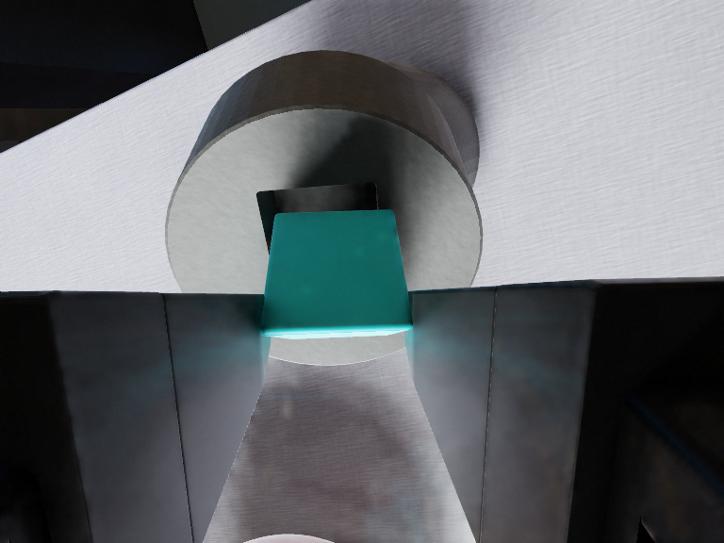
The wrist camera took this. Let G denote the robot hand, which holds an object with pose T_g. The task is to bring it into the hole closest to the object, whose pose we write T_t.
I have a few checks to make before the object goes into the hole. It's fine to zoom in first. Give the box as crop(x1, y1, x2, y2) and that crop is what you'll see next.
crop(140, 130, 530, 520)
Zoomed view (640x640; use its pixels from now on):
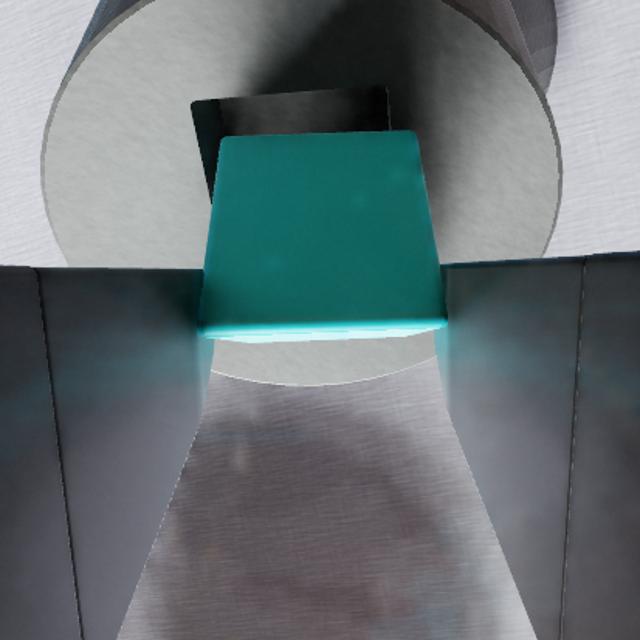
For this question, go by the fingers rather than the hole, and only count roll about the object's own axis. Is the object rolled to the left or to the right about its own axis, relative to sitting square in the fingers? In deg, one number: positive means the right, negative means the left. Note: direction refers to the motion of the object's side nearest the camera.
-1
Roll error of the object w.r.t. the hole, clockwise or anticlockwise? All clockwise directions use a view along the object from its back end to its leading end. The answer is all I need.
Clockwise
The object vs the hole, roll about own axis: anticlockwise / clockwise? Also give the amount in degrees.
Clockwise, 4 deg
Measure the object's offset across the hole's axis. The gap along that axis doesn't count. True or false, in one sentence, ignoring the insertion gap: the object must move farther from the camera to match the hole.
False, it must not move farther from the camera.
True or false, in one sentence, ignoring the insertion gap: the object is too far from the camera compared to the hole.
True, it is too far from the camera.
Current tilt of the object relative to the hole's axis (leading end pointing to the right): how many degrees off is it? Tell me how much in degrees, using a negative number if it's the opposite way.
-1
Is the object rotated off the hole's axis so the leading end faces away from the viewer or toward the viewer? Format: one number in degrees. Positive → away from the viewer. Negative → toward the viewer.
-1
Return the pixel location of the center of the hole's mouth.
(304, 209)
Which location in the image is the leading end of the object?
(323, 240)
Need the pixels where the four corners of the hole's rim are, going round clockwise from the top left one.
(188, 100), (388, 84), (403, 300), (234, 313)
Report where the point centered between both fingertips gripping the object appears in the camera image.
(337, 297)
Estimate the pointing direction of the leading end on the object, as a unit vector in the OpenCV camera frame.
[-0.05, -0.62, 0.79]
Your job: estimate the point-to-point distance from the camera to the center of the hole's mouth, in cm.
15.0 cm
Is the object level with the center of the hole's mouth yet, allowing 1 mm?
No
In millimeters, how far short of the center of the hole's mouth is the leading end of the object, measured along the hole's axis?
3 mm
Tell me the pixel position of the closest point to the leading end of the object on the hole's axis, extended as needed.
(304, 221)
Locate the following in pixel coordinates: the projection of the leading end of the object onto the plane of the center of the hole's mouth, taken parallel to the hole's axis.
(323, 228)
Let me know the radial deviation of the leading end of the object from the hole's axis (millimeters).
5 mm
